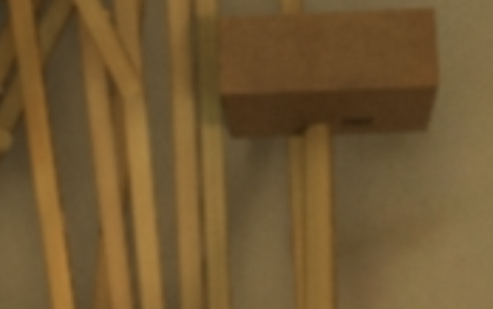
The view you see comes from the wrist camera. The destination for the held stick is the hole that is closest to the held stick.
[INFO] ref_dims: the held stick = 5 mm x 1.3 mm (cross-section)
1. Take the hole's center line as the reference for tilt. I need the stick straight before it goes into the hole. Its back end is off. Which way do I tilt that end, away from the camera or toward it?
Away from the camera.
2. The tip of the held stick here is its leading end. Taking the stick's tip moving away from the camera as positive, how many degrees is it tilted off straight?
25°
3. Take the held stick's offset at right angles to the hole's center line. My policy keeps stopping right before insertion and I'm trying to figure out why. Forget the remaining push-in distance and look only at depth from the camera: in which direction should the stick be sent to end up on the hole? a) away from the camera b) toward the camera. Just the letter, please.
a
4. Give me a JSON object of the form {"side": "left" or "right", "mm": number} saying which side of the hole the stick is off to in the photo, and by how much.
{"side": "left", "mm": 7.4}
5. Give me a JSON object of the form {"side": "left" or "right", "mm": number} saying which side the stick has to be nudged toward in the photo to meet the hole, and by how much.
{"side": "right", "mm": 7.4}
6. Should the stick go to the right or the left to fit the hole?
It should go to the right.
